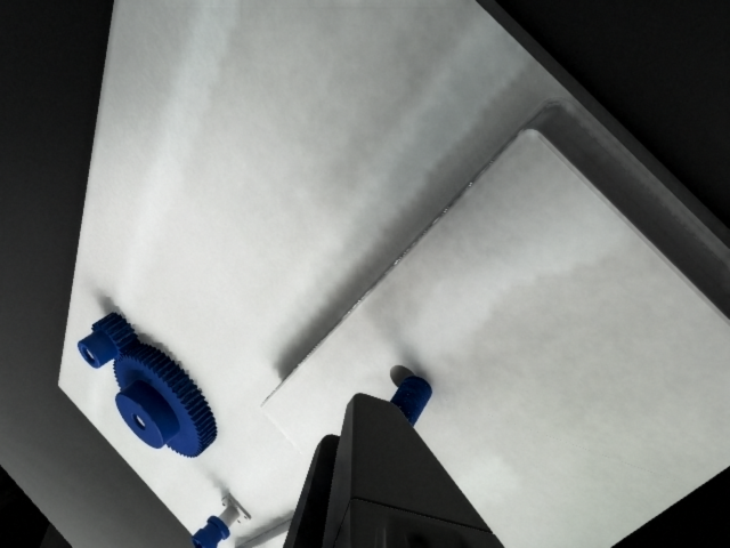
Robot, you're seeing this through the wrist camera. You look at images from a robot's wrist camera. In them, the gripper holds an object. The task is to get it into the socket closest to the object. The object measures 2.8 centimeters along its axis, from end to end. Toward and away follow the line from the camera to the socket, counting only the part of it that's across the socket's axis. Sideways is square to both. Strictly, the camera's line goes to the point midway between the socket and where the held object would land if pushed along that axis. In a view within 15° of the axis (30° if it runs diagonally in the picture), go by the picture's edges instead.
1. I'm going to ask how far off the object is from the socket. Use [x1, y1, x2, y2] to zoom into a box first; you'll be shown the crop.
[330, 310, 450, 430]
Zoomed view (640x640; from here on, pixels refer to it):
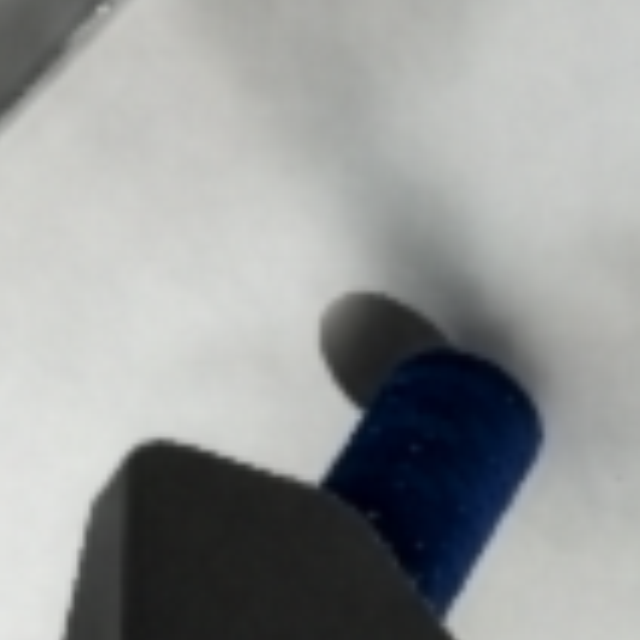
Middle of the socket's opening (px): (394, 368)
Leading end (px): (464, 414)
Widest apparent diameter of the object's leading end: 169 px
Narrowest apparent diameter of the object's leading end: 125 px
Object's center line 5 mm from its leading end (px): (427, 474)
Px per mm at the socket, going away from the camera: 12.2
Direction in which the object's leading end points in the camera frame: [0.43, -0.41, 0.81]
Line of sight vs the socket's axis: 53°
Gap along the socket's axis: 1.2 mm
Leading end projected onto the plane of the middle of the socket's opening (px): (476, 399)

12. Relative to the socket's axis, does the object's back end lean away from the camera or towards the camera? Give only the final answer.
Towards

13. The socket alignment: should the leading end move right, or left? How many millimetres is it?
4.0 mm left

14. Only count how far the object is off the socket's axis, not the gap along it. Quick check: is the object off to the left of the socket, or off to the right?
It's off to the right.

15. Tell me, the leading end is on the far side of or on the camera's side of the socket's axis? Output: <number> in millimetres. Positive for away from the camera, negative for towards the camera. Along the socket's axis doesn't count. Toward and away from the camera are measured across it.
-2.5

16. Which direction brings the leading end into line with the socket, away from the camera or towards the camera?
Away

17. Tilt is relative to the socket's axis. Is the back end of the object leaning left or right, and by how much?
Right, 5°

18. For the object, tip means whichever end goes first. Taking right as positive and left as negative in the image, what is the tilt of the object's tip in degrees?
-5°
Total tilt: 12°
